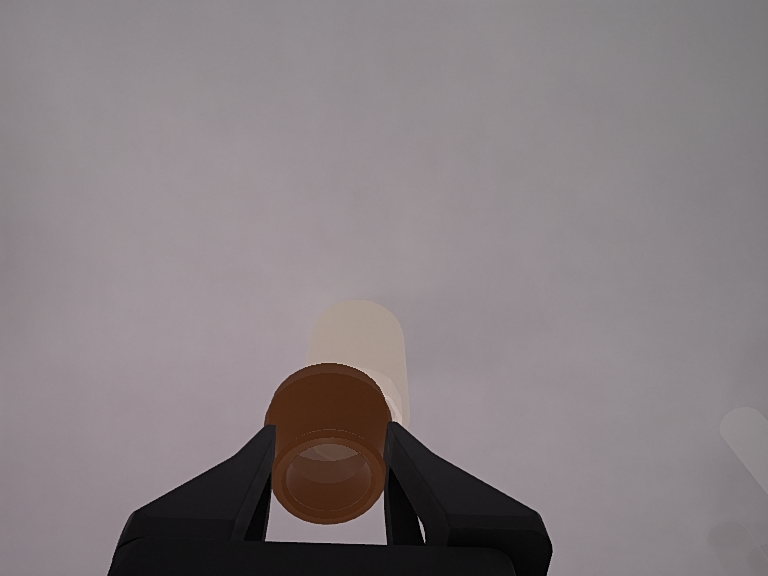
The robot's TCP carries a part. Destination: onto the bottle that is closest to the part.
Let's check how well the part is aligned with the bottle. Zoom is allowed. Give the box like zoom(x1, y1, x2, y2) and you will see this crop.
zoom(210, 230, 450, 470)
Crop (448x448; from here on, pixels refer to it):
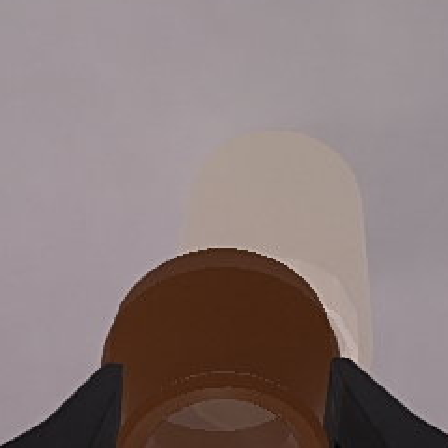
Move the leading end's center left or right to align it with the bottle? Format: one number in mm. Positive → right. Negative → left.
+8.5
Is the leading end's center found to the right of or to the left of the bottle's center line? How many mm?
left, 8.5 mm
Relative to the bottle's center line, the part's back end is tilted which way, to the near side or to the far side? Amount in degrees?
far side, 1°
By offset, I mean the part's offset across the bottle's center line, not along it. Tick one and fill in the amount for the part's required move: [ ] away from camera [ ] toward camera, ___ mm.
Away from camera, 11.5 mm
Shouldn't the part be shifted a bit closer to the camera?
No
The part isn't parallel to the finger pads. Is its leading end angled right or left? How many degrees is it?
left, 1°
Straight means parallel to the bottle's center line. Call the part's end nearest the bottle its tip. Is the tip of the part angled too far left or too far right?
Too far left
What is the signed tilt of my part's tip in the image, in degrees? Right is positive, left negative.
-4°
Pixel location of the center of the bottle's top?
[266, 365]
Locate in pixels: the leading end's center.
[221, 342]
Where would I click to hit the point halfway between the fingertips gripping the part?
[225, 393]
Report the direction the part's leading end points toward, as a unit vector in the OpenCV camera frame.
[-0.08, -0.41, 0.91]
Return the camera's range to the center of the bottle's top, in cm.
24.4 cm
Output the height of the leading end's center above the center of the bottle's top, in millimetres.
10.5 mm
